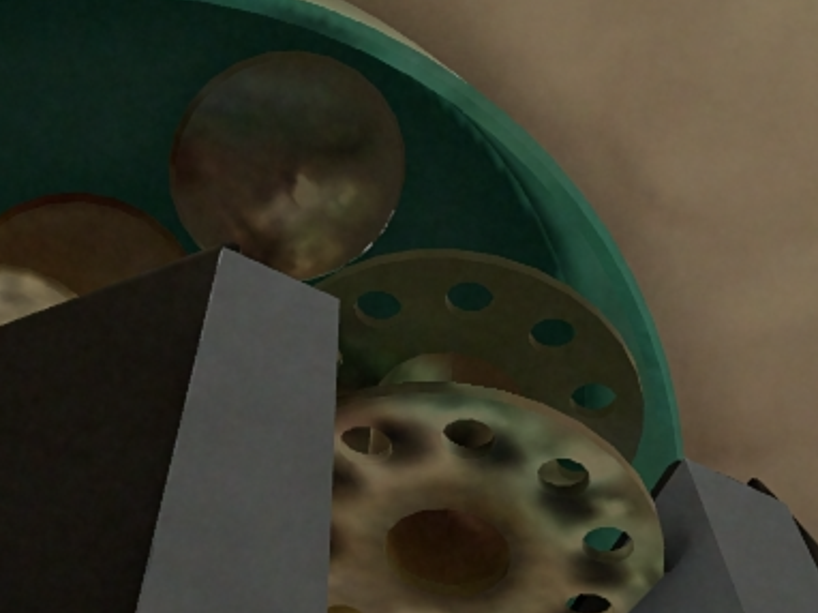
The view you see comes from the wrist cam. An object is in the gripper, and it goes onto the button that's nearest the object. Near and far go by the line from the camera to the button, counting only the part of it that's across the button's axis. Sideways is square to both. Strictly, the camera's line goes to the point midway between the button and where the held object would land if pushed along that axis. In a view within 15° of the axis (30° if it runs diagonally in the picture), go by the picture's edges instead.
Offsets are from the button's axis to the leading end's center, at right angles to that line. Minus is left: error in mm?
2 mm

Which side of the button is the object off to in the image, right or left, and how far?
Right, 2 mm

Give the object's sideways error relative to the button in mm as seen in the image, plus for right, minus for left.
+2 mm

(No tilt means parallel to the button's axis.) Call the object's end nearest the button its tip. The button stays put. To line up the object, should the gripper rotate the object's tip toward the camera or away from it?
Rotate the tip 9.4° away from the camera.

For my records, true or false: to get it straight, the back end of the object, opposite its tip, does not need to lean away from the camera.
True

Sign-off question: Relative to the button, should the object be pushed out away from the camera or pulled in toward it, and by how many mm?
In toward the camera, 6 mm

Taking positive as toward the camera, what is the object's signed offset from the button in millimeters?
-6 mm

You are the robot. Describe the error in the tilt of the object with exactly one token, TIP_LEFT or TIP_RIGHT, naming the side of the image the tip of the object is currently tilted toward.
TIP_RIGHT

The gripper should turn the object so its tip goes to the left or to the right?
So the tip goes to the left.

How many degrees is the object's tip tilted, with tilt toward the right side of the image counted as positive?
21.4°
